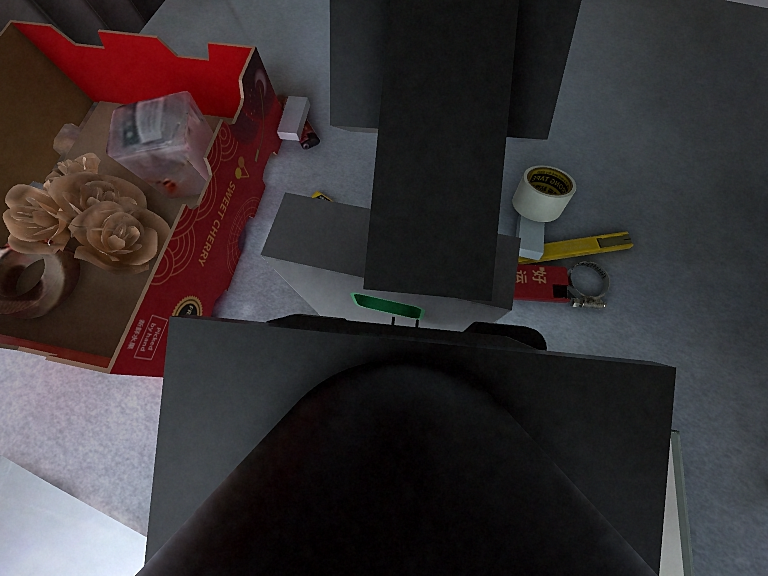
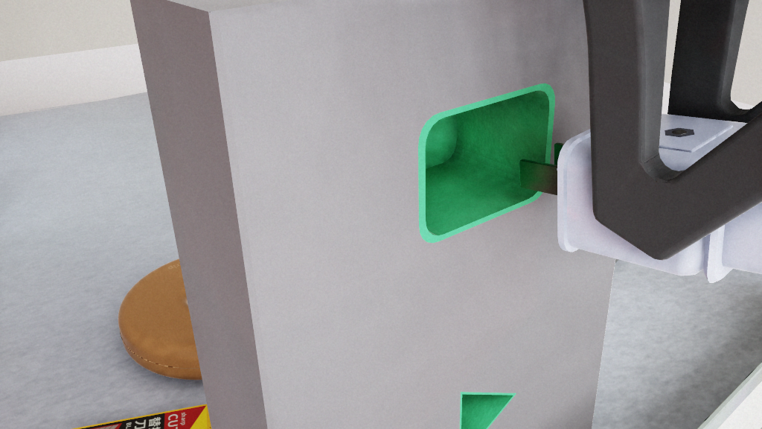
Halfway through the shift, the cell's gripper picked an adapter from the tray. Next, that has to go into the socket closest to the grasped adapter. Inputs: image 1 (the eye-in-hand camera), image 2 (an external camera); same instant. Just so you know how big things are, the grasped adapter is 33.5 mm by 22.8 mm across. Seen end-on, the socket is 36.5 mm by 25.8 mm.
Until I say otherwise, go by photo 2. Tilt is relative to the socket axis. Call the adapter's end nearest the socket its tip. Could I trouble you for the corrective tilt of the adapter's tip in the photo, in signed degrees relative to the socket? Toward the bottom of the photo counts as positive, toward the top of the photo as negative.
-8°
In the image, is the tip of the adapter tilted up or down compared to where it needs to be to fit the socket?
down
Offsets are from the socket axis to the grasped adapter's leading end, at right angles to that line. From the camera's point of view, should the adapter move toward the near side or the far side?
Toward the near side.
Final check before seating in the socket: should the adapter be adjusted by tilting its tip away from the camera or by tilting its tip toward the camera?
It should be adjusted by tilting its tip 3° away from the camera.
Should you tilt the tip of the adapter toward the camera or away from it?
away
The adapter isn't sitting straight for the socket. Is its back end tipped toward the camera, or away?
Away
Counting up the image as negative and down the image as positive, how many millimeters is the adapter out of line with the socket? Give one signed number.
-3.1 mm
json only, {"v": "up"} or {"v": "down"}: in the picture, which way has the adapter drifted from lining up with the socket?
{"v": "up"}
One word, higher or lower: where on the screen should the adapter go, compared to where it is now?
lower
